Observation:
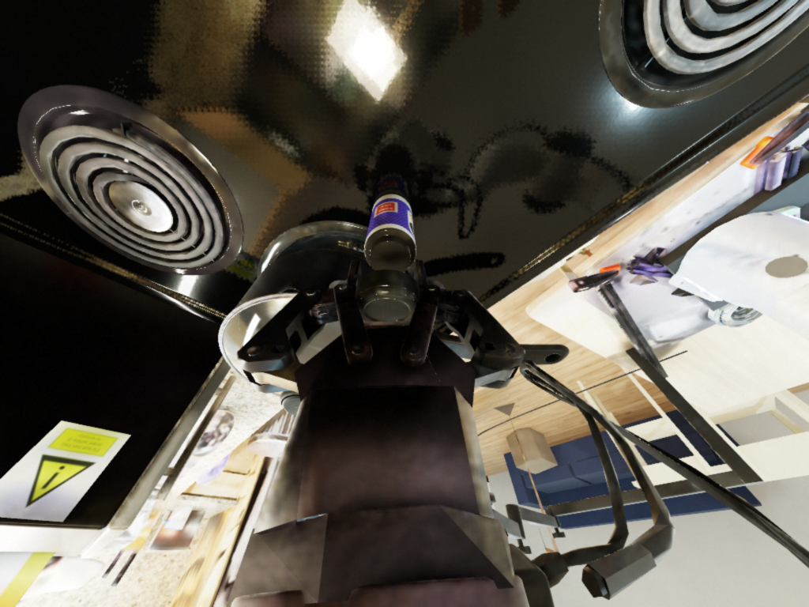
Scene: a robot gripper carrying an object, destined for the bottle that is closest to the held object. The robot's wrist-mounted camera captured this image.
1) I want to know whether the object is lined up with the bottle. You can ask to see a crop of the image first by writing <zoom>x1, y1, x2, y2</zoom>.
<zoom>320, 190, 460, 330</zoom>
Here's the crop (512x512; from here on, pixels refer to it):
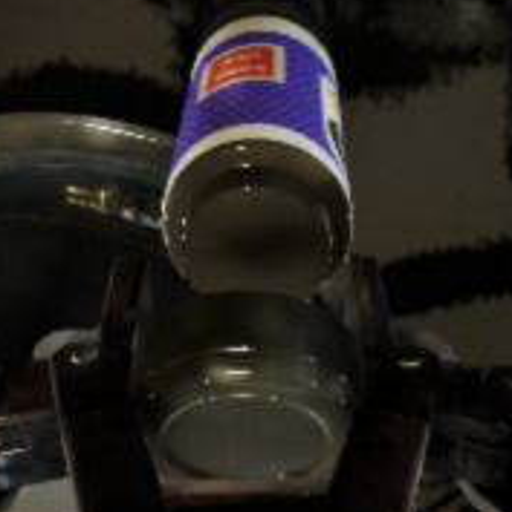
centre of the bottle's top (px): (256, 256)
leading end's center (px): (248, 365)
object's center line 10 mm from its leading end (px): (247, 407)
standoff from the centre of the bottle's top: 37.7 mm
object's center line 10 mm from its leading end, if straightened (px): (247, 398)
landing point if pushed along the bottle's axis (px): (253, 263)
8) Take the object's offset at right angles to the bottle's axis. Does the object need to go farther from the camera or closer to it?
Closer to the camera, by 2.1 mm.
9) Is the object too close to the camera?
No.
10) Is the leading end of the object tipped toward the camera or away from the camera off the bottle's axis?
toward
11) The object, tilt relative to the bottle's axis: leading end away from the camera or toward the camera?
toward
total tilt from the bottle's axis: 15.2°
